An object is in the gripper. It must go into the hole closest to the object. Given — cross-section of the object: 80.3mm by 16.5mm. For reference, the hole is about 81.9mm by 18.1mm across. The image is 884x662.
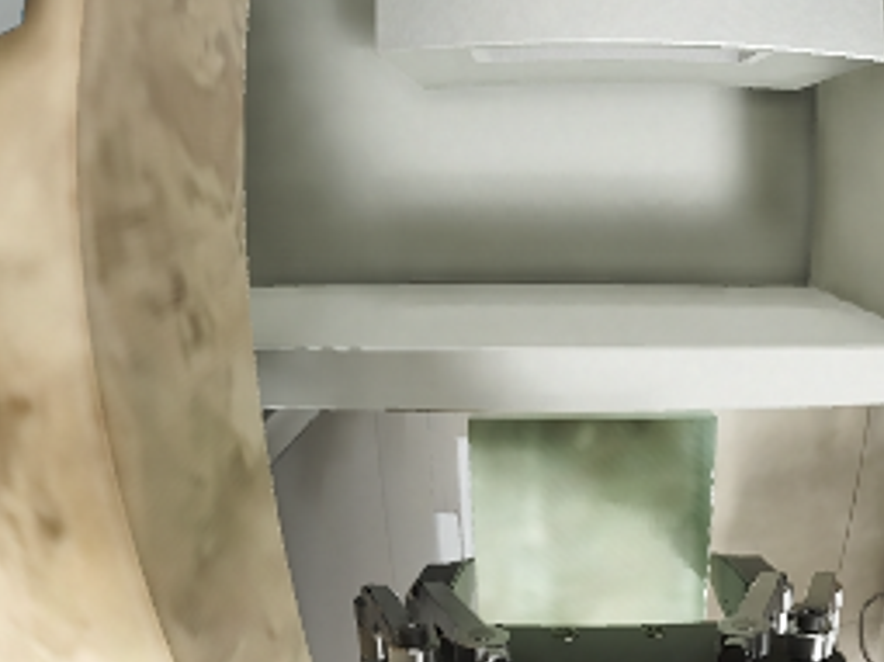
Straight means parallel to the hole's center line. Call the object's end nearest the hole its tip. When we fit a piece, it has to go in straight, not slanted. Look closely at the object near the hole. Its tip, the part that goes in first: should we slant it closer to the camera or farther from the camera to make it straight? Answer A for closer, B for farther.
A
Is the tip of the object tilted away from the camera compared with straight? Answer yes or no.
yes
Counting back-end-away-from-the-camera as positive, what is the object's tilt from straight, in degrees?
-7 degrees
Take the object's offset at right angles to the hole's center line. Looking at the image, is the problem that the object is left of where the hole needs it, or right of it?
It's left of it.
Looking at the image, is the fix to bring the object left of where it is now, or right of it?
The fix is to bring it right.
